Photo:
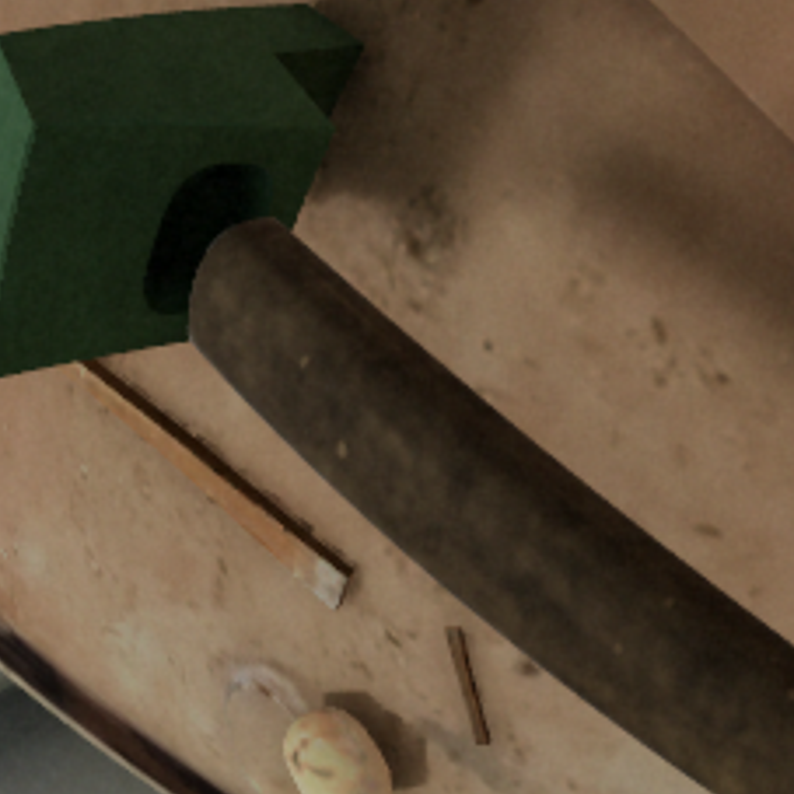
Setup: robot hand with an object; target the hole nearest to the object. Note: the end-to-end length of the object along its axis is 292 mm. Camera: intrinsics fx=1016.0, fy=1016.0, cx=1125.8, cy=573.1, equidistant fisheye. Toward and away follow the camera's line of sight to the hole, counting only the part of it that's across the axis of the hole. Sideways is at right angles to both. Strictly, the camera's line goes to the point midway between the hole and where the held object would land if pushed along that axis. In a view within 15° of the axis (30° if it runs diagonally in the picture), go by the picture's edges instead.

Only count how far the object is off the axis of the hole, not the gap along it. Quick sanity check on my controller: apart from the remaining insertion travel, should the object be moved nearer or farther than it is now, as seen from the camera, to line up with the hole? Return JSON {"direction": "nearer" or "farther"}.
{"direction": "farther"}
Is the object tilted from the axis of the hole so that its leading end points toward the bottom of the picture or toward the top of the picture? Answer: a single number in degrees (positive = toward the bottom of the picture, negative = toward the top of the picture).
8
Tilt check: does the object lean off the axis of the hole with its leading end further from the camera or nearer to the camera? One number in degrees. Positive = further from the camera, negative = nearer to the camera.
-7
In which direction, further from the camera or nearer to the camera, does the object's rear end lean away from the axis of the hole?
Further
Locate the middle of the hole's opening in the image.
[208, 240]
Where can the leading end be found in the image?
[224, 272]
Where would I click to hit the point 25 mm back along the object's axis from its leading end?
[310, 356]
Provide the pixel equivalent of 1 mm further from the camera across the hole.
3.8
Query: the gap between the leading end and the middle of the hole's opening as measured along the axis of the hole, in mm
12.2 mm
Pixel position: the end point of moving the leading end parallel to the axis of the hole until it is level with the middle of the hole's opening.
[197, 232]
